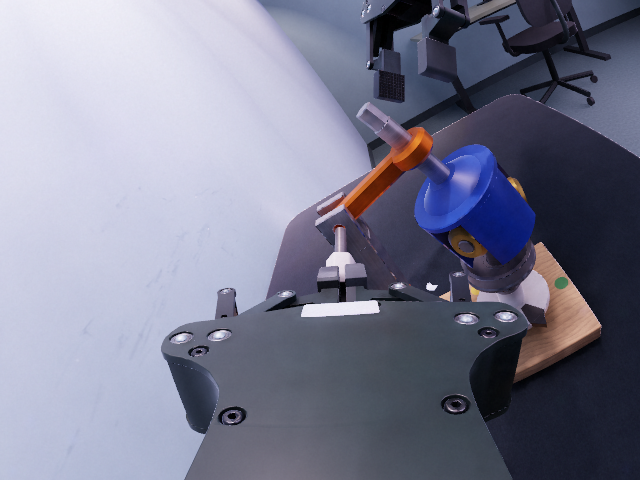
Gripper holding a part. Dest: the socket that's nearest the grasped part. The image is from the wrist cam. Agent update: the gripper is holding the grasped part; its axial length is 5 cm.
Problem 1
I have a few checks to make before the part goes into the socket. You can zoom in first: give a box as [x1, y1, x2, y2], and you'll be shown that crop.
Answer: [310, 180, 410, 280]
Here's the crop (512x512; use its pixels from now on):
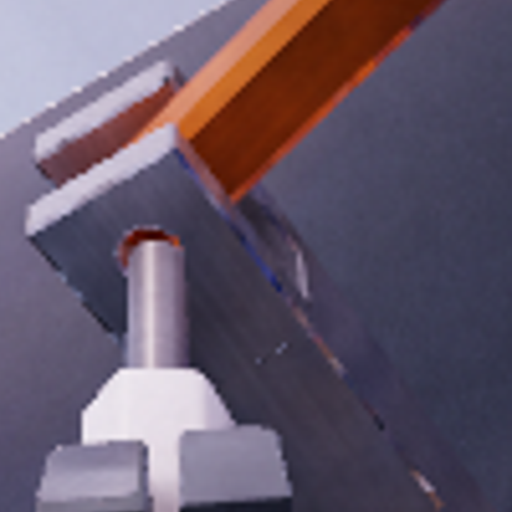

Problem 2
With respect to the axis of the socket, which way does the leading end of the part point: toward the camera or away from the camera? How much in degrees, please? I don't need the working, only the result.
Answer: 0°

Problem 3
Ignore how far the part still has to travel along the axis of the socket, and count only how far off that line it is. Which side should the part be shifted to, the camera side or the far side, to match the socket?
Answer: The far side, 2.5 mm.

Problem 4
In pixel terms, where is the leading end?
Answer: [156, 259]

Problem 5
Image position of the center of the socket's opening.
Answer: [148, 253]

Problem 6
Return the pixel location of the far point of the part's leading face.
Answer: [156, 282]

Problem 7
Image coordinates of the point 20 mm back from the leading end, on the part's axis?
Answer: [157, 368]

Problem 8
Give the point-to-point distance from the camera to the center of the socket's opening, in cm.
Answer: 18.3 cm

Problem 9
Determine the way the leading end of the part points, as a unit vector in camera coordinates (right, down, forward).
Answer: [0.05, -0.56, 0.83]

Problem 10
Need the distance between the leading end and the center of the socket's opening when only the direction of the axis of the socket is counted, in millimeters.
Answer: 5.1

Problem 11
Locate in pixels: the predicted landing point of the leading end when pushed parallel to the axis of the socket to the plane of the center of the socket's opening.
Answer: [156, 234]

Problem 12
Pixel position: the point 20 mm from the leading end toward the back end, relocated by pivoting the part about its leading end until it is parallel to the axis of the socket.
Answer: [157, 369]
